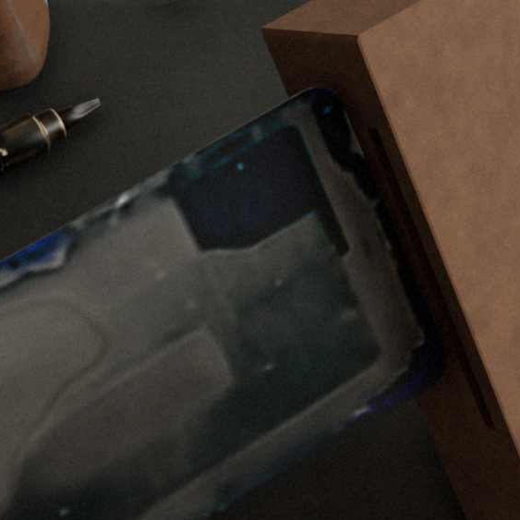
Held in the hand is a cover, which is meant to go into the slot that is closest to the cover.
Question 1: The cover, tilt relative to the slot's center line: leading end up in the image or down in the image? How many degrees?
Up, 0.6°

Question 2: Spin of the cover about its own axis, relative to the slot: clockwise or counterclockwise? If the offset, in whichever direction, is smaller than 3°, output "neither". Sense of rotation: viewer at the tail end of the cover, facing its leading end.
neither

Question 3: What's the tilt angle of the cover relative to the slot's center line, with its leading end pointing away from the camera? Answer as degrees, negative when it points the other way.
-0.6
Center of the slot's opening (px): (434, 285)
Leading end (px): (394, 227)
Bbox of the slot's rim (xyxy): [366, 127, 496, 431]
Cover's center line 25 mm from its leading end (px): (299, 287)
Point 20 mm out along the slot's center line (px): (359, 333)
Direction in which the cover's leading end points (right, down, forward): [0.80, -0.52, 0.31]
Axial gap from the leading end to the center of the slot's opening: 1.0 mm
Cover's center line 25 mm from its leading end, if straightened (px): (299, 286)
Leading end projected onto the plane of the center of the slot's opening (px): (398, 224)
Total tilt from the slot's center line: 0.8°
